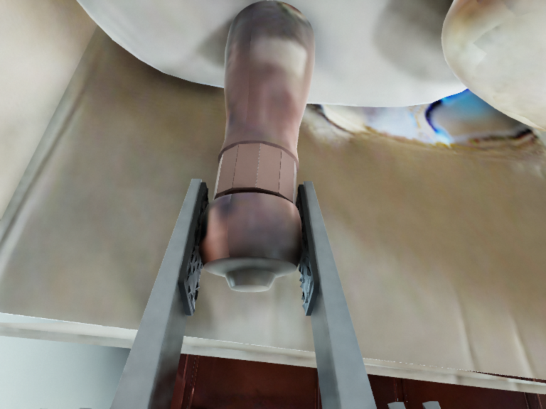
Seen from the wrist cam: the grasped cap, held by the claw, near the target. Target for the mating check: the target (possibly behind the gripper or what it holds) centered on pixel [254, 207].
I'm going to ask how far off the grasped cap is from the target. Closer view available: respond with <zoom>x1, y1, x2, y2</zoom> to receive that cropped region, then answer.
<zoom>160, 170, 320, 330</zoom>
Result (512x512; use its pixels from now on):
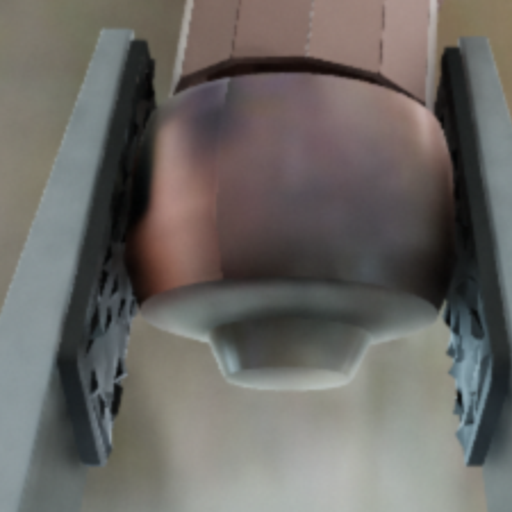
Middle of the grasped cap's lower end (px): (295,141)
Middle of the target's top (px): (301,120)
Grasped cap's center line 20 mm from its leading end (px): (291,291)
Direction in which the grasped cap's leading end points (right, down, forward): [0.00, -0.90, 0.43]
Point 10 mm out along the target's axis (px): (294,191)
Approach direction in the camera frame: [0.07, -0.89, 0.44]
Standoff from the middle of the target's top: 3 mm
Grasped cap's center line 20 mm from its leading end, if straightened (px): (279,290)
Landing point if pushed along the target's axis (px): (298,121)

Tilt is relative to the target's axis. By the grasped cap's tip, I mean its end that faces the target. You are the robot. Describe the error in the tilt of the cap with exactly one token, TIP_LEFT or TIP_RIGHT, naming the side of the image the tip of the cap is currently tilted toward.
TIP_LEFT

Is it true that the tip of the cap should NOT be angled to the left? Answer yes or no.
yes
